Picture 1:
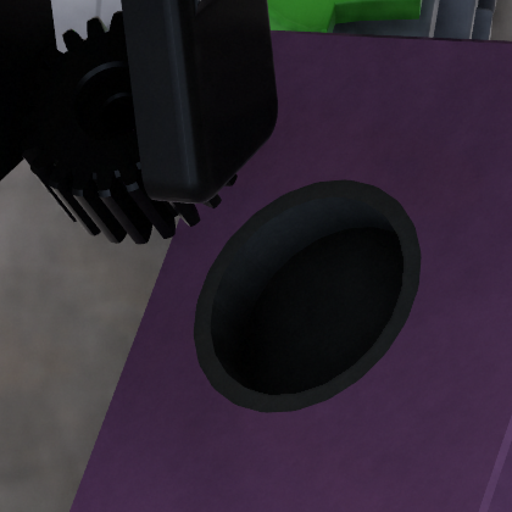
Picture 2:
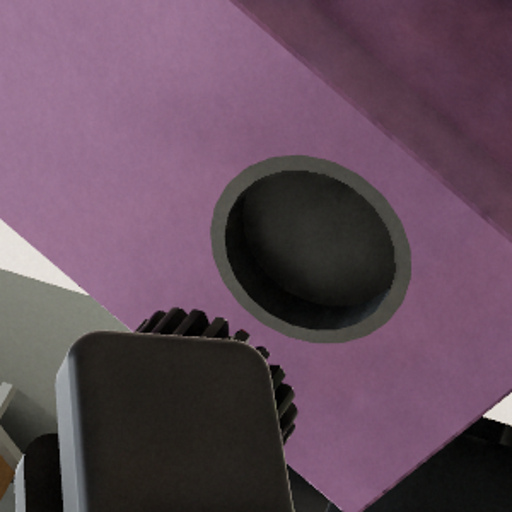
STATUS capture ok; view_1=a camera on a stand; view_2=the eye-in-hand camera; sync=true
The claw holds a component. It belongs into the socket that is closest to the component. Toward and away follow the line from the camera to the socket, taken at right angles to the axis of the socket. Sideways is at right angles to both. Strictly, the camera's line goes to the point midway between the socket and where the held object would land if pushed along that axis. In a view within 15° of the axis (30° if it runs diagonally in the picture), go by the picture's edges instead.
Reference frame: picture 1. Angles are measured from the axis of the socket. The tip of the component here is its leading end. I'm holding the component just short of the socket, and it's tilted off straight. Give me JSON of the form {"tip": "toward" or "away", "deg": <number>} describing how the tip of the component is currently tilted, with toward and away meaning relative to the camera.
{"tip": "away", "deg": 11}
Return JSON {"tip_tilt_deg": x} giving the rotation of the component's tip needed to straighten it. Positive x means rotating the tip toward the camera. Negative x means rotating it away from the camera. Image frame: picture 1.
{"tip_tilt_deg": 11}
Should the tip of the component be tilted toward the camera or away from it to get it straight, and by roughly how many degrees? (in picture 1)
Toward the camera, 11°
